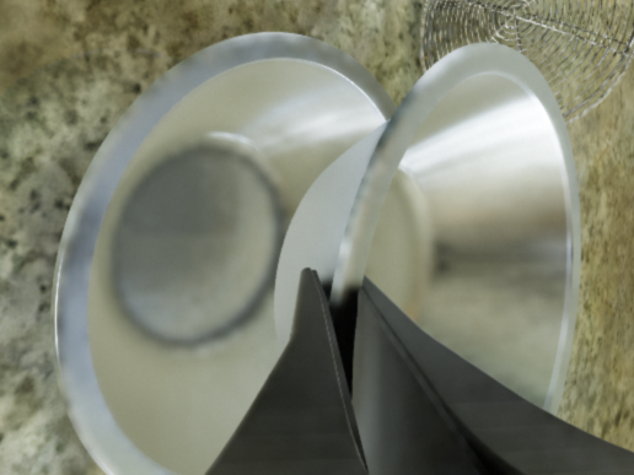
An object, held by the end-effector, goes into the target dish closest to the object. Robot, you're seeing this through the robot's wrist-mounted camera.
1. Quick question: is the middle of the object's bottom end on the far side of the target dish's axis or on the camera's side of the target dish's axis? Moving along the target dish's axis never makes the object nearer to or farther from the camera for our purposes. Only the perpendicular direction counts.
far side
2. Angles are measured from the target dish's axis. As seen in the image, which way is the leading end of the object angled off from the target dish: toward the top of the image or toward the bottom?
bottom
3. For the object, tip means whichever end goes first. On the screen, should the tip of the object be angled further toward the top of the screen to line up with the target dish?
Yes
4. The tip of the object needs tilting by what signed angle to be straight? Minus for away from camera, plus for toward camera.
-4°
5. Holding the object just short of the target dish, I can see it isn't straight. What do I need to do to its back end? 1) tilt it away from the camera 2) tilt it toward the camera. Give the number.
2
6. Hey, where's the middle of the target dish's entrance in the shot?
(290, 265)
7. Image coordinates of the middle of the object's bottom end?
(354, 272)
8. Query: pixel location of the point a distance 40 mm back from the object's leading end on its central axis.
(468, 297)
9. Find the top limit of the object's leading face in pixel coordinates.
(379, 160)
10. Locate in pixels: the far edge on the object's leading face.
(413, 288)
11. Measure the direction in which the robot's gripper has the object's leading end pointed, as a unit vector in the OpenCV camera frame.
[-0.79, -0.03, 0.61]
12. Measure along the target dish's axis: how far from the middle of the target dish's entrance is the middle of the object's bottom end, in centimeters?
0.86 cm
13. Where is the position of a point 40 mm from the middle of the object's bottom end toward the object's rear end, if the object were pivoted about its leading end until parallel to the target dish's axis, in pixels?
(462, 299)
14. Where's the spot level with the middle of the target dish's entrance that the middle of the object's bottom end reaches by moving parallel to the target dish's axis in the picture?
(335, 267)
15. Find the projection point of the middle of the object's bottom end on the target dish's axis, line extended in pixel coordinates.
(310, 270)
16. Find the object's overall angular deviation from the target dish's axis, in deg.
5°
